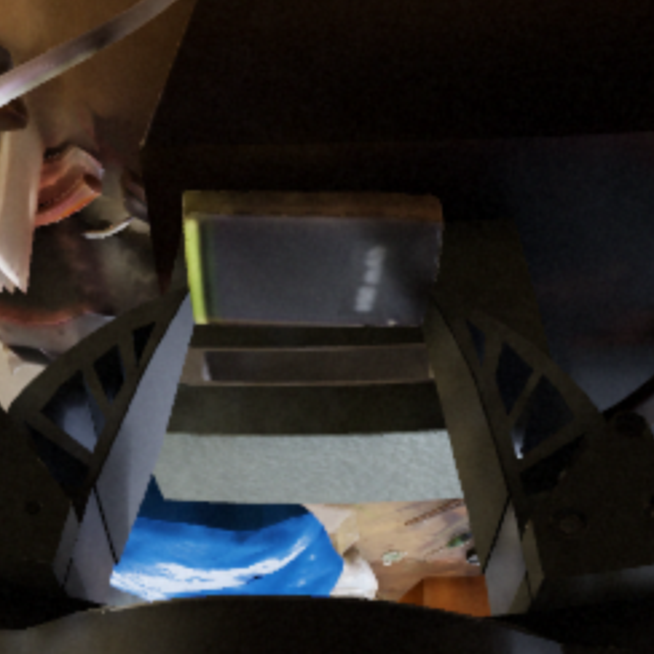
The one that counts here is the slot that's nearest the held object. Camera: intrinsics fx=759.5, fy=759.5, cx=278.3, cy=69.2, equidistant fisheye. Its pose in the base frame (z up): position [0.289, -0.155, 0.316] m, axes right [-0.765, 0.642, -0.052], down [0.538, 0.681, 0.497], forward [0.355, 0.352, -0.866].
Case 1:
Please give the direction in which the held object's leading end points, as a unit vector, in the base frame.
[0.59, 0.80, -0.02]
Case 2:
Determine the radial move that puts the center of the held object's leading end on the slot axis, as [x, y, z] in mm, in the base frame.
[-0.2, 0.2, -1.9]
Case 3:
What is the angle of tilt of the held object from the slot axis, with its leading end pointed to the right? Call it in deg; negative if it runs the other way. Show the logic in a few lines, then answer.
Leading end at [311, 320]
30 mm back along its center line: [307, 230]
If it were straight, that would be at [304, 229]
The difference has a component of 2.8 px to the right
At about 4.64 px/mm, that's 2.8 / 4.64 = 0.6 mm
Its back end leans asin(0.6 / 30) = 1° that way, so its leading end points to the left
=> -1
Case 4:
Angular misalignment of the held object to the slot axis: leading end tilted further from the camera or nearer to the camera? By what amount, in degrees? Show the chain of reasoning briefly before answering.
If it were straight, the held object would be seen about 41° from end-on
It's seen about 40° from end-on
Its back end leans 41 - 40 = 1° nearer to the camera, so its leading end points further from the camera
=> further, 1°
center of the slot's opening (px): [317, 366]
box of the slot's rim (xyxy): [198, 346, 437, 381]
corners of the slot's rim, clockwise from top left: [203, 350], [433, 346], [437, 377], [198, 381]
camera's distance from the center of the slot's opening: 20.3 cm
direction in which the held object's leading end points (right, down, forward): [0.06, 0.86, 0.51]
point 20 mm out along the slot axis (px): [313, 316]
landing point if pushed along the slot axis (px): [316, 371]
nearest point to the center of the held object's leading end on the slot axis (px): [313, 314]
